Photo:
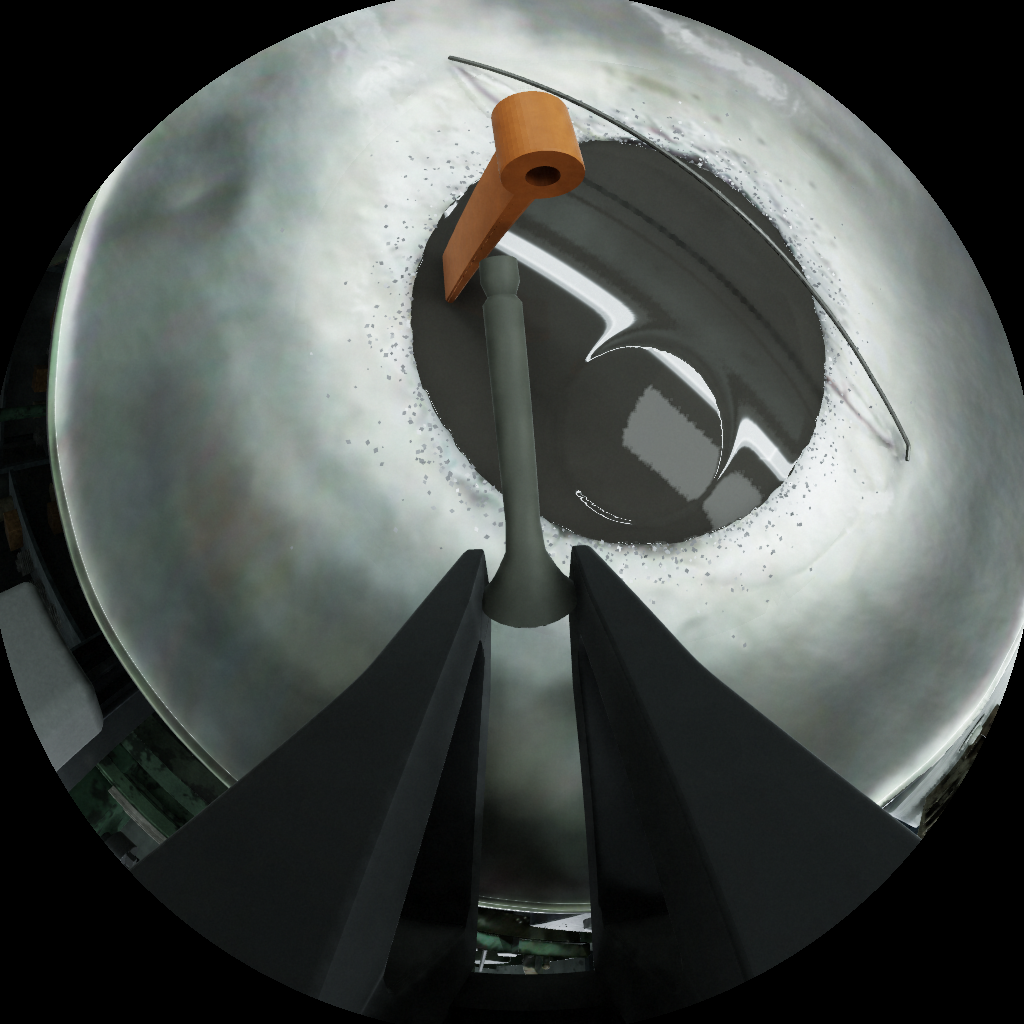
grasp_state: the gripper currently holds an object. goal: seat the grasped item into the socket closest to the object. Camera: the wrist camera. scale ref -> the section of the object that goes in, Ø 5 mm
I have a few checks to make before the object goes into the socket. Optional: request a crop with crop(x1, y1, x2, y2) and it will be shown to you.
crop(140, 90, 630, 580)
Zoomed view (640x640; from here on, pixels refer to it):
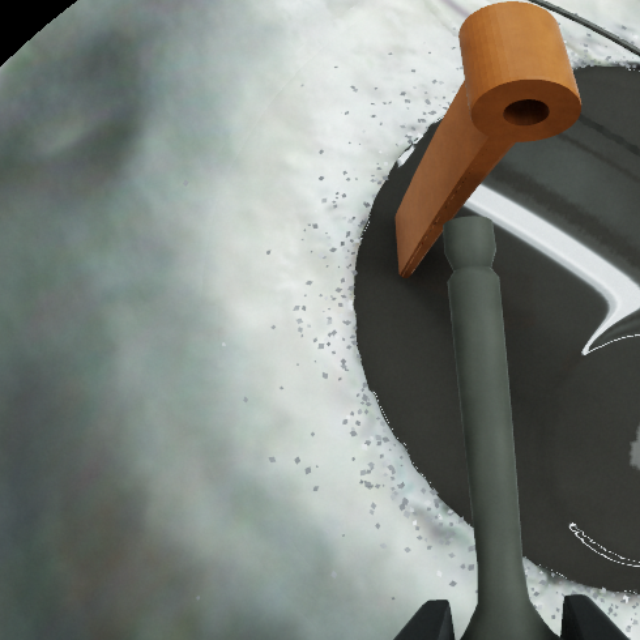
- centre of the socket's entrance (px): (526, 112)
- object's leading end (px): (467, 223)
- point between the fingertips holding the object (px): (507, 630)
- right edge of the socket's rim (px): (549, 111)
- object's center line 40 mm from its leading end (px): (503, 597)
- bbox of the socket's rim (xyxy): [503, 99, 549, 125]
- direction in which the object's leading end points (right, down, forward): [-0.09, -0.92, -0.38]
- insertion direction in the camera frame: [-0.10, -0.97, -0.21]
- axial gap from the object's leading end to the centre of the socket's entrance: 22.2 mm
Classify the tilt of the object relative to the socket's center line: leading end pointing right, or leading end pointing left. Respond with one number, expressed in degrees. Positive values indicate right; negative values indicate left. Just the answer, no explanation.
1
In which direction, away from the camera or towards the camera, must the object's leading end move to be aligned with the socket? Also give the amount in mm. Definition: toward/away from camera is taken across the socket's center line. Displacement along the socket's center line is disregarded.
away, 9.9 mm
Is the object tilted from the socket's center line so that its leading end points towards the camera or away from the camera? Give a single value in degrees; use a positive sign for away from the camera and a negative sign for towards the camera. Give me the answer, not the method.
-10
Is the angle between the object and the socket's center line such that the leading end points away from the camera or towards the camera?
towards
